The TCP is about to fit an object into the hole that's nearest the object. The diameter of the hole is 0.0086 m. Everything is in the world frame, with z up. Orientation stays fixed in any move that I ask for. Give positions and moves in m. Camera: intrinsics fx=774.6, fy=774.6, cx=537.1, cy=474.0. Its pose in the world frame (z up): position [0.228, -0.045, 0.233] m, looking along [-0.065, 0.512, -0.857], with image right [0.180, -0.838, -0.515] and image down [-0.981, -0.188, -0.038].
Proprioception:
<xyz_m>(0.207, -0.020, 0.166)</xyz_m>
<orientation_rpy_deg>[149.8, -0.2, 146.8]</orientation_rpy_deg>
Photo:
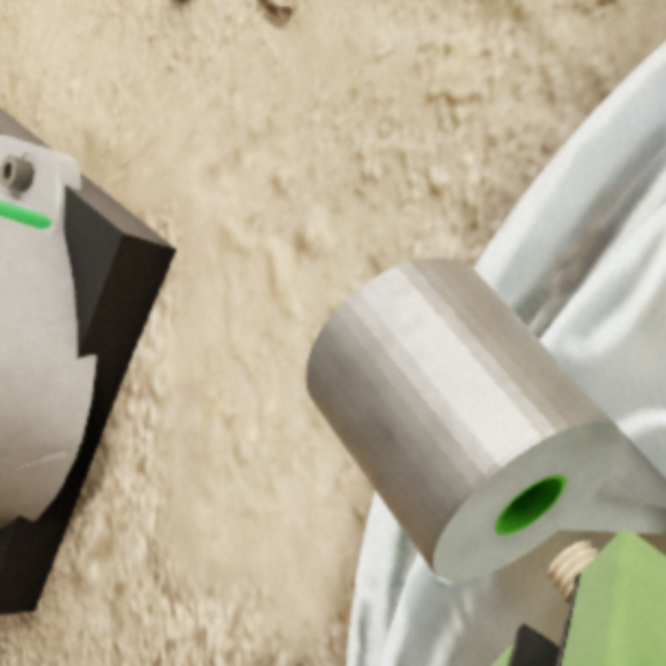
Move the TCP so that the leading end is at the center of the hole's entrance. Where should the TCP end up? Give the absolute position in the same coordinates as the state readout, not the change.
(0.211, -0.012, 0.162)

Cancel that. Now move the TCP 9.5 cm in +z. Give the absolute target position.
(0.207, -0.020, 0.261)
